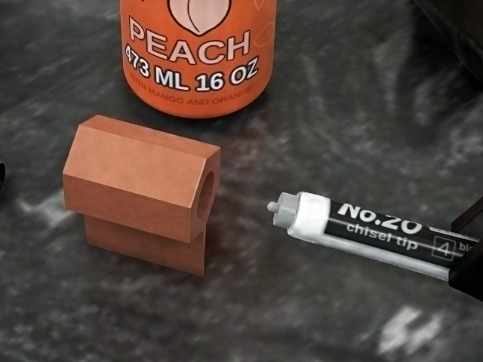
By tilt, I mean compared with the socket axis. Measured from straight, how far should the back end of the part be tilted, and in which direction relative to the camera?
19°, toward the camera
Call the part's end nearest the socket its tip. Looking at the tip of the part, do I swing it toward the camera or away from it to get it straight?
Away
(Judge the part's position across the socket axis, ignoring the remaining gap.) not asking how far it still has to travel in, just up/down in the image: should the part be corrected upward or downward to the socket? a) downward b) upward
a
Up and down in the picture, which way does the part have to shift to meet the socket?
Down
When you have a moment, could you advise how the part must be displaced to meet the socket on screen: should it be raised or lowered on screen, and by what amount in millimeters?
Lowered, 2 mm
